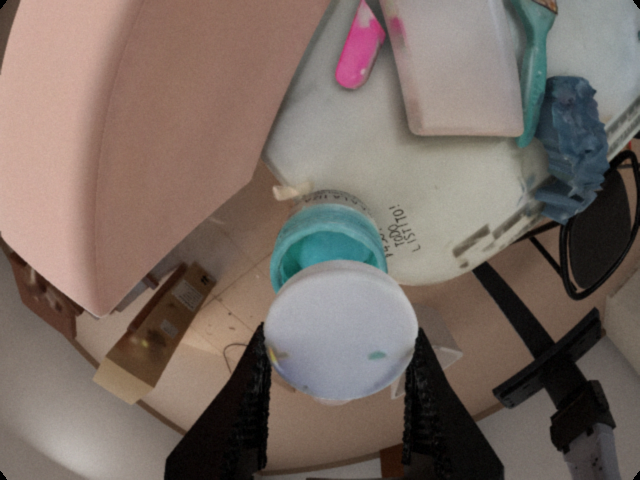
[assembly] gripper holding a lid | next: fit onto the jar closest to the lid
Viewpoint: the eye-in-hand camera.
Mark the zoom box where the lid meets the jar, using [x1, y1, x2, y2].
[230, 150, 480, 400]
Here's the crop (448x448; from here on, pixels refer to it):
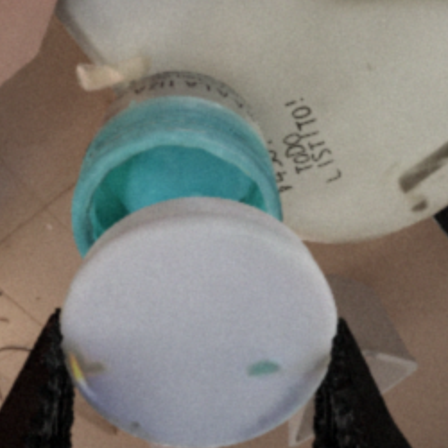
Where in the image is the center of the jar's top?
[176, 234]
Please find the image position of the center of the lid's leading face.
[198, 318]
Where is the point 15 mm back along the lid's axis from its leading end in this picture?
[198, 349]
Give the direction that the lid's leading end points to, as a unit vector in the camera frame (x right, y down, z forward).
[0.06, -0.19, 0.98]
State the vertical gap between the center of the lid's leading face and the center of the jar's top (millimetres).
30.1 mm
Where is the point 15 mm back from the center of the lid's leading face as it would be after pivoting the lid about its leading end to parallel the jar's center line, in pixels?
[198, 359]
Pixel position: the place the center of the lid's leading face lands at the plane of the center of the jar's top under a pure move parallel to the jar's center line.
[196, 255]
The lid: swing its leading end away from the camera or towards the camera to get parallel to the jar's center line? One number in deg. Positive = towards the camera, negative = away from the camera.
+13.0
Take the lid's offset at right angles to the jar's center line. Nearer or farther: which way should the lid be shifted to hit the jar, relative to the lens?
Nearer
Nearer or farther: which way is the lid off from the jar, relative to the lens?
Farther
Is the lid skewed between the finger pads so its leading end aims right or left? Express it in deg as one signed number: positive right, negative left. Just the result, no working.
-0.5
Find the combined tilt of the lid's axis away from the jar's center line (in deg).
13.0 degrees
